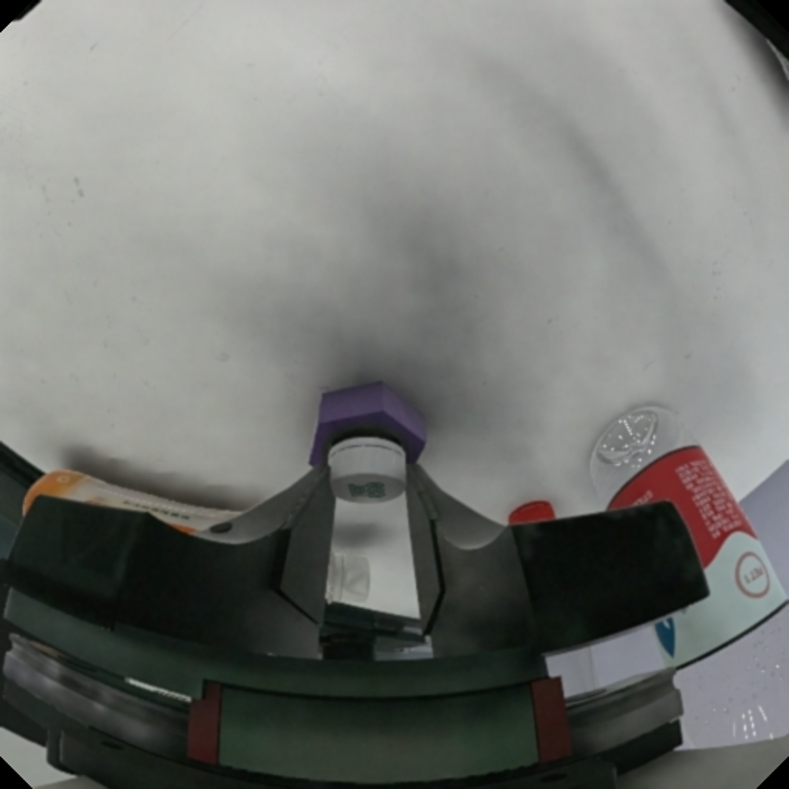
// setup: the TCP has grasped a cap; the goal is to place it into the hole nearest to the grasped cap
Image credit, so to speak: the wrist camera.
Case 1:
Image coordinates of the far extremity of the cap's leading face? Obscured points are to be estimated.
[367, 473]
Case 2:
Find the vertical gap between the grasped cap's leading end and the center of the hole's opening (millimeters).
4.1
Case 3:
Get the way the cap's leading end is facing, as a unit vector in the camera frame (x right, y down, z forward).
[-0.03, -0.79, 0.62]
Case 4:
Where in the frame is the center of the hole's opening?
[366, 454]
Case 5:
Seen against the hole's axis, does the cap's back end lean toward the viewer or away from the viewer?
Away
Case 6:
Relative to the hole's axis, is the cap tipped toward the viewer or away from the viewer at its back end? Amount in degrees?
13 deg away
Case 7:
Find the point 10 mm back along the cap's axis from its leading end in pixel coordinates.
[366, 479]
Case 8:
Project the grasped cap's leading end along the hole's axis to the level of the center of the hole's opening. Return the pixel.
[367, 449]
